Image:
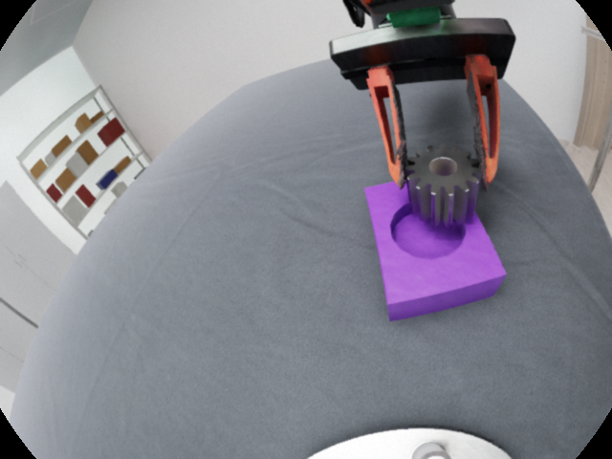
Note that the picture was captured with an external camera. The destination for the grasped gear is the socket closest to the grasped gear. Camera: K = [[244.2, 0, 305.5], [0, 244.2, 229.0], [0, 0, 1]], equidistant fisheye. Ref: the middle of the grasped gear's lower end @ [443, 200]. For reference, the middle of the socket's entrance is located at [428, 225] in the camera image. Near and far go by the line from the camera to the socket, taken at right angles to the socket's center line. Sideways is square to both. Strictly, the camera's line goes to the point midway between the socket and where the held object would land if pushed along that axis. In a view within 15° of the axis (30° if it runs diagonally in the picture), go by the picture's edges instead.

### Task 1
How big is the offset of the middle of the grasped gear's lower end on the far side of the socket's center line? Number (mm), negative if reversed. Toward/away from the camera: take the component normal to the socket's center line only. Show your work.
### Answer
Lower end at [443, 200], socket at [428, 225]
Gap along the axis ≈ 7.6 mm
Pushed straight in, it lands at [442, 209]
Its miss has a component of 17.7 px away from the camera
Scale that way ≈ 1.23 px/mm
Offset = 17.7 / 1.23 = 14.4 mm
=> 14.4
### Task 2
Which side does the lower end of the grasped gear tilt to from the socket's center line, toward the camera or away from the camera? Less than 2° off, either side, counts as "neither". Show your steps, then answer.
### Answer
If it were straight, the grasped gear would be seen about 47° from end-on
It's seen about 44° from end-on
Its upper end leans 47 - 44 = 3° toward the camera, so its lower end points away from the camera
=> away
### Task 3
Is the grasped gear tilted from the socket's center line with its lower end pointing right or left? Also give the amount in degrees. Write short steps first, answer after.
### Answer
Lower end at [443, 200]
20 mm back along its center line: [443, 174]
If it were straight, that would be at [444, 173]
The difference has a component of 1.3 px left
At about 1.78 px/mm, that's 1.3 / 1.78 = 0.7 mm
Its upper end leans asin(0.7 / 20) = 2° that way, so its lower end points right
=> right, 2°
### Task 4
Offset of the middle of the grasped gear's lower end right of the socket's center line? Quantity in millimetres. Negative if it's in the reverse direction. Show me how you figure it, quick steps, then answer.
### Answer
Lower end at [443, 200], socket at [428, 225]
Gap along the axis ≈ 7.6 mm
Pushed straight in, it lands at [442, 209]
Its miss has a component of 13.6 px right
Scale that way ≈ 1.6 px/mm
Offset = 13.6 / 1.6 = 8.5 mm
=> 8.5
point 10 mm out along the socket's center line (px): [428, 213]
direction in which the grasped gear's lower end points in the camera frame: [0.39, 0.61, 0.69]
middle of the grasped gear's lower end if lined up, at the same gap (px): [428, 216]
